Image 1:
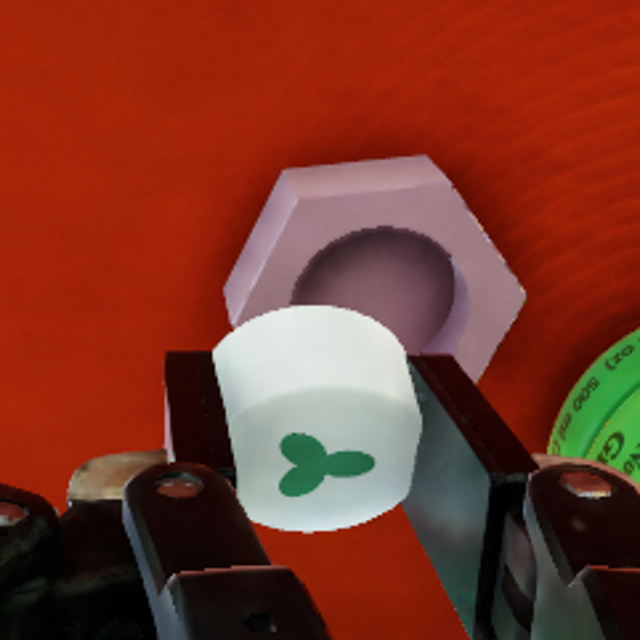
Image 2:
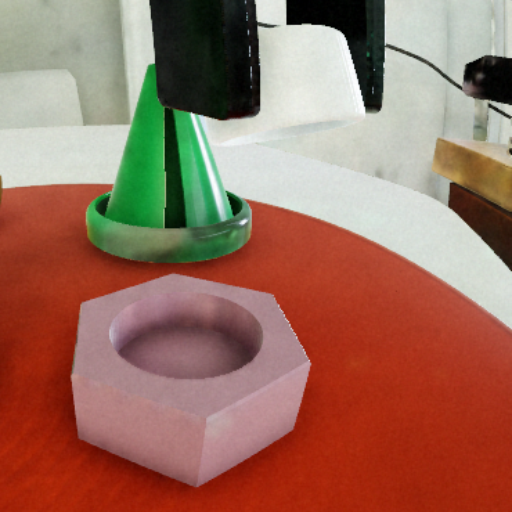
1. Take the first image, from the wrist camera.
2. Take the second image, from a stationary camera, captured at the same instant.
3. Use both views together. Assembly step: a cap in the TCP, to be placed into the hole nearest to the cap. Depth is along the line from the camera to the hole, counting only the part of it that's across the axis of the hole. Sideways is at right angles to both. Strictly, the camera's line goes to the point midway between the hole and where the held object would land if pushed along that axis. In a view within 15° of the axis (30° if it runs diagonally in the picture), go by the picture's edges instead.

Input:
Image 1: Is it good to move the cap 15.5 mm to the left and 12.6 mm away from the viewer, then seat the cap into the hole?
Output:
Not yet. That move goes the wrong way. Tilt the cap's rear end 6.9° to the right and 17.8° toward the viewer, pivoting on its leading end. Shift the cap 15.5 mm to the right and 12.6 mm away from the viewer. Then slide it straight in.
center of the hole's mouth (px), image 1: (379, 311)
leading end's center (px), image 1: (303, 380)
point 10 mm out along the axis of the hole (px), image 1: (390, 333)
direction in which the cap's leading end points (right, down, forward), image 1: [0.01, -0.60, 0.80]
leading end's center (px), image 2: (288, 132)
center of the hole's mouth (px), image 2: (186, 329)
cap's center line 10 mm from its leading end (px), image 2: (276, 81)
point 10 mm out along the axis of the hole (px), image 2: (188, 286)
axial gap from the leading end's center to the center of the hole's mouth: 39.5 mm
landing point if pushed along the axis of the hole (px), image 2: (272, 316)
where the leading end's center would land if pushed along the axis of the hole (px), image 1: (272, 285)
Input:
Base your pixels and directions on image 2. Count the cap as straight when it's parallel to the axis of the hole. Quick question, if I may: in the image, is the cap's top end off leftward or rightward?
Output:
It is off 12.6° leftward.
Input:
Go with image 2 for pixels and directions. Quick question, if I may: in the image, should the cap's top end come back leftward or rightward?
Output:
It should come back 12.6° rightward.
